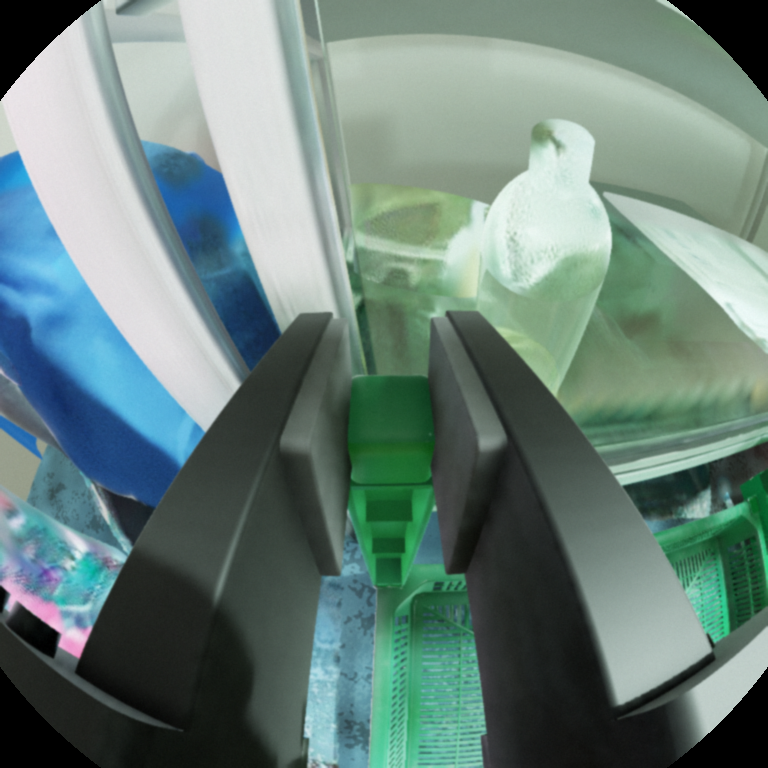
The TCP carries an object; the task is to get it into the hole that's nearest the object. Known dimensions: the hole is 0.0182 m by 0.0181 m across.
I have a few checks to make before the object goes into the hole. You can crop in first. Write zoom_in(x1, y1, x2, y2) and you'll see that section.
zoom_in(330, 510, 430, 610)
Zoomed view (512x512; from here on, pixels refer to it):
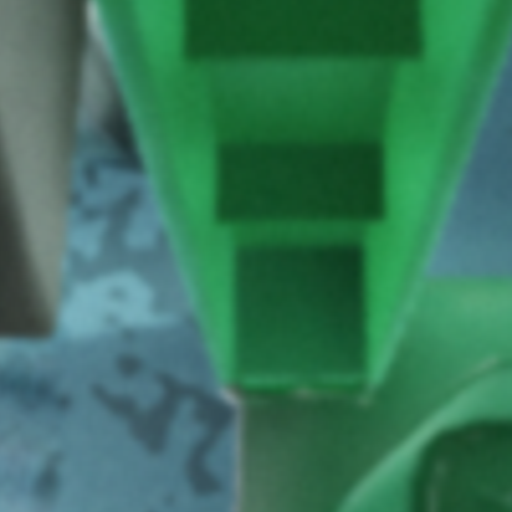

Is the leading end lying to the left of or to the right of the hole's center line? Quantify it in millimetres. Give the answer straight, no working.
0 mm

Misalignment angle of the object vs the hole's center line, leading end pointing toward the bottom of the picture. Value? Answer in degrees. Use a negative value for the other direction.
4.0

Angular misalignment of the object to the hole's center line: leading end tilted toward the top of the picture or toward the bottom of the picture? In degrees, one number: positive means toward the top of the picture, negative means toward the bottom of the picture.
-4.0

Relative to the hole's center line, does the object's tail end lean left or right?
right

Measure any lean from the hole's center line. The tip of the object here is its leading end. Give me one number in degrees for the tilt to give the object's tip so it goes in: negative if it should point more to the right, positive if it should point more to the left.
-4.7°

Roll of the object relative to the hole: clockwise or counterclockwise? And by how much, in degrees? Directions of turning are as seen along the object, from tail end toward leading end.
3.1° counterclockwise
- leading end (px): (299,329)
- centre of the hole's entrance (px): (300,331)
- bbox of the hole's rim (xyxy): [233, 268, 366, 393]
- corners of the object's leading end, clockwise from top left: (239,274), (357,272), (360,384), (239,386)
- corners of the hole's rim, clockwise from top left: (240,268), (366,271), (363,393), (233,389)
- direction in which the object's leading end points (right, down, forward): [0.01, 0.67, 0.74]

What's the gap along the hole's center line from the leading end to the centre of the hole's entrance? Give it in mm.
Can't tell exactly when looking along the axis: about 0 to 10 mm. A look from the side would help.
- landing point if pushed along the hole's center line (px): (300,330)
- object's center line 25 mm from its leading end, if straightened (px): (283,313)
